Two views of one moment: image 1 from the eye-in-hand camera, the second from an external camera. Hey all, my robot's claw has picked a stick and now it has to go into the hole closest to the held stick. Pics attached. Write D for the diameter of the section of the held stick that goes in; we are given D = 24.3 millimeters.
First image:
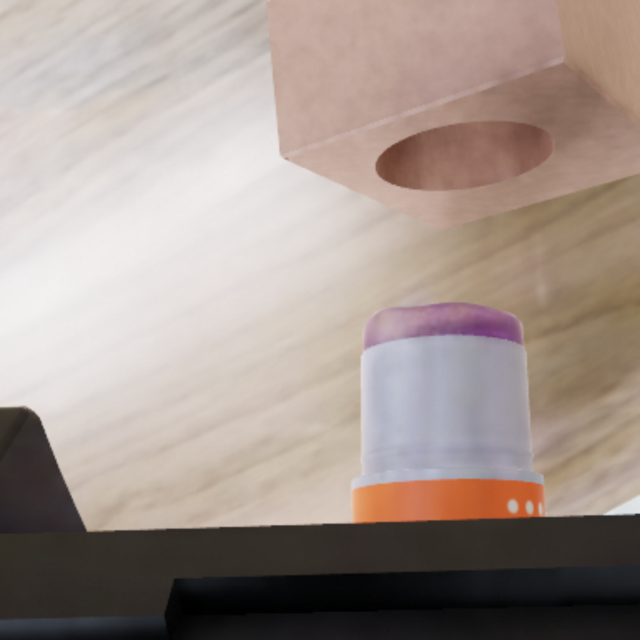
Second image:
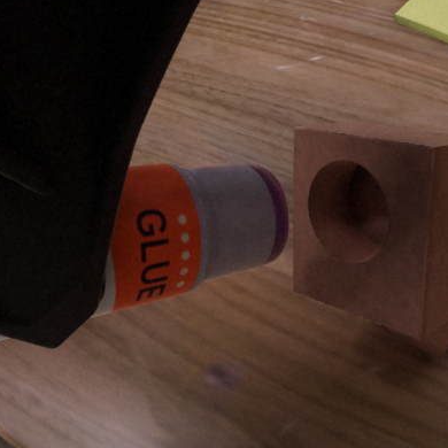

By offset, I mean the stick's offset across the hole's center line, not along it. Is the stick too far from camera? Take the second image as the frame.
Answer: Yes
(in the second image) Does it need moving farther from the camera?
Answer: No.
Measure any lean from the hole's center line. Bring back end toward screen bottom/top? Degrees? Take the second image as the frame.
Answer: Toward screen bottom, 4.2°
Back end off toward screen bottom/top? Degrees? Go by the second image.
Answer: Toward screen top, 4.2°
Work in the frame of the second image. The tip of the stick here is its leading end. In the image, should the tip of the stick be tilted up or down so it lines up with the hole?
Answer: up
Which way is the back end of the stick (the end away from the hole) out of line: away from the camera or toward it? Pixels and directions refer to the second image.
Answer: Away from the camera
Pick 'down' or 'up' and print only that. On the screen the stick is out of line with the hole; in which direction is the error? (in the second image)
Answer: up
